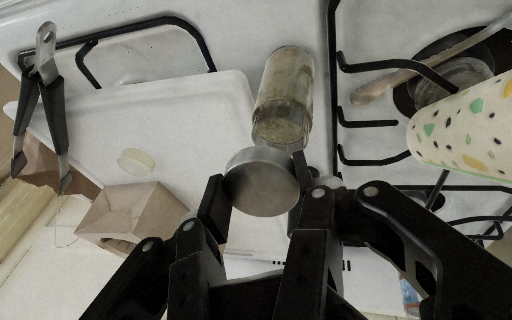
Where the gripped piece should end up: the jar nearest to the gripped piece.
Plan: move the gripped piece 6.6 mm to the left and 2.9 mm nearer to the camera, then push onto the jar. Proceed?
Not yet. That move goes the wrong way. Tilt the gripped piece's rear end 14.2° further from the camera, pivoting on its leading end. Move the gripped piece 6.6 mm to the right and 2.9 mm nearer to the camera. Then push it straight on.
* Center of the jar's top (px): [279, 139]
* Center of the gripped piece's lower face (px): [262, 176]
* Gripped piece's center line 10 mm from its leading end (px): [260, 187]
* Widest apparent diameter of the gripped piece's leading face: 75 px
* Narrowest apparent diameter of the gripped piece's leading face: 57 px
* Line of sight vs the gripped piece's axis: 41.2°
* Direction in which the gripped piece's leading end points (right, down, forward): [0.14, -0.60, 0.79]
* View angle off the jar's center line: 46.3°
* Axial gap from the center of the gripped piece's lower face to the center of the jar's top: 30.2 mm
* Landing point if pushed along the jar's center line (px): [269, 140]
